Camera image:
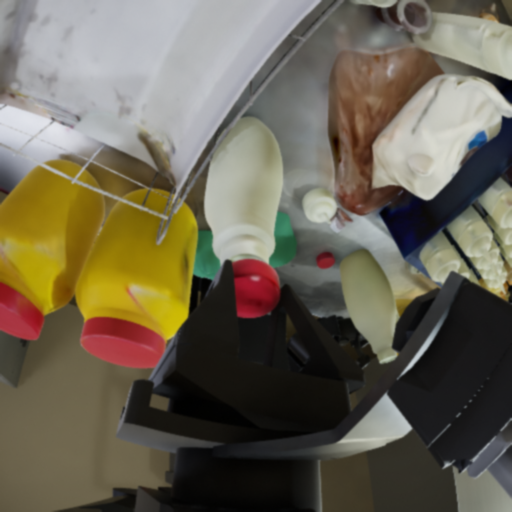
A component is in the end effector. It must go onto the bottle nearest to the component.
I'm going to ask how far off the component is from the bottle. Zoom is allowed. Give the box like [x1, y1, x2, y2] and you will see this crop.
[190, 210, 290, 310]
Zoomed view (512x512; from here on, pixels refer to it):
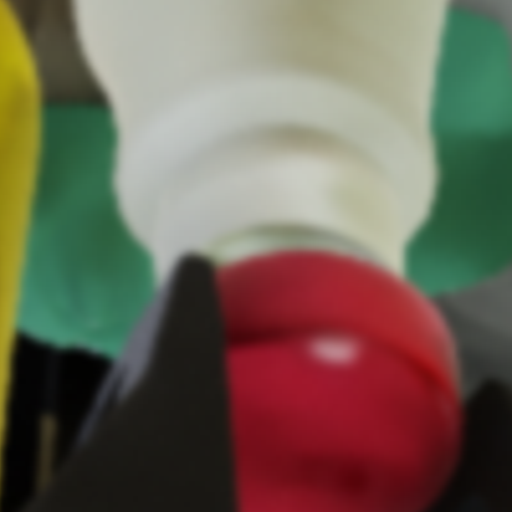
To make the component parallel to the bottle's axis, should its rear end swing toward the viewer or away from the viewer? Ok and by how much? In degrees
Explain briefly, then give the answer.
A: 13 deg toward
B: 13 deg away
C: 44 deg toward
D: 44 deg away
Leading end at [301, 373]
10 mm back along its center line: [302, 429]
If it were straight, that would be at [305, 441]
The difference has a component of 10.0 px toward the viewer
At about 4.65 px/mm, that's 10.0 / 4.65 = 2.2 mm
Its rear end leans asin(2.2 / 10) = 13° that way, so its leading end points away from the viewer
=> B
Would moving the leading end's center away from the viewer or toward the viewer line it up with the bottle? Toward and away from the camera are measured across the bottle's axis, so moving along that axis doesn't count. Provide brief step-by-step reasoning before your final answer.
Leading end at [301, 373], bottle at [281, 310]
Gap along the axis ≈ 13.7 mm
Pushed straight on, it lands at [296, 289]
Its miss has a component of 20.4 px toward the viewer
Scale that way ≈ 4.83 px/mm
Offset = 20.4 / 4.83 = 4.2 mm
=> Away
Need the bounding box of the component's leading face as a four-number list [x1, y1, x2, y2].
[147, 248, 455, 481]
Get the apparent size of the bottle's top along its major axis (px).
249 px
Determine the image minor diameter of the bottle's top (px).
156 px
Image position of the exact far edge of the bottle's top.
[285, 383]
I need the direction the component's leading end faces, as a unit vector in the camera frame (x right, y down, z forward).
[-0.03, -0.58, 0.81]
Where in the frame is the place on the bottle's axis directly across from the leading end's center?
[285, 394]
